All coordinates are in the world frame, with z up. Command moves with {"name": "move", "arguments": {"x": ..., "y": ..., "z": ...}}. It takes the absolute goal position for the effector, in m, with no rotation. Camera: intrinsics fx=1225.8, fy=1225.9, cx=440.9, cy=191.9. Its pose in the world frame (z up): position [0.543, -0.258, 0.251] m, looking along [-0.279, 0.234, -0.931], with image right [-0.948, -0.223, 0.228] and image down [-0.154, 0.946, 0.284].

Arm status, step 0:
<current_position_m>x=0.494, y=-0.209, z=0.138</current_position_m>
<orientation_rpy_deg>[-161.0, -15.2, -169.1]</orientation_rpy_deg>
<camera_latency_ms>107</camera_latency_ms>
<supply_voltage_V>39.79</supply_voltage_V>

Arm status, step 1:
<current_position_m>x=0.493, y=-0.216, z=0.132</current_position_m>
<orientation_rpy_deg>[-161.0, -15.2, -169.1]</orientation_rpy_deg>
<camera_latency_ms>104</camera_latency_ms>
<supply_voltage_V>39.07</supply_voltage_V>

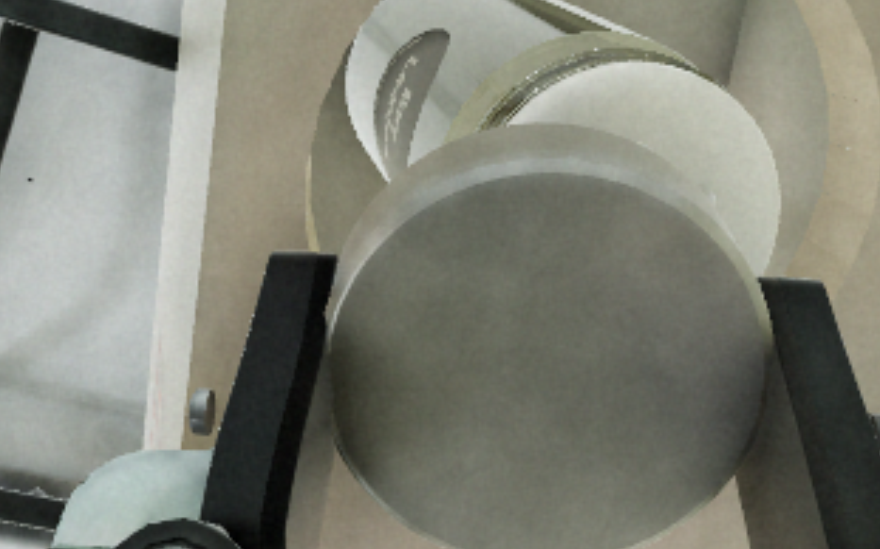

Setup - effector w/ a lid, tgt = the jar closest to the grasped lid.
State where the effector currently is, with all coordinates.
x=0.493, y=-0.216, z=0.132

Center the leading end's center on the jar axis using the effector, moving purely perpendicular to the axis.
{"name": "move", "arguments": {"x": 0.478, "y": -0.224, "z": 0.132}}
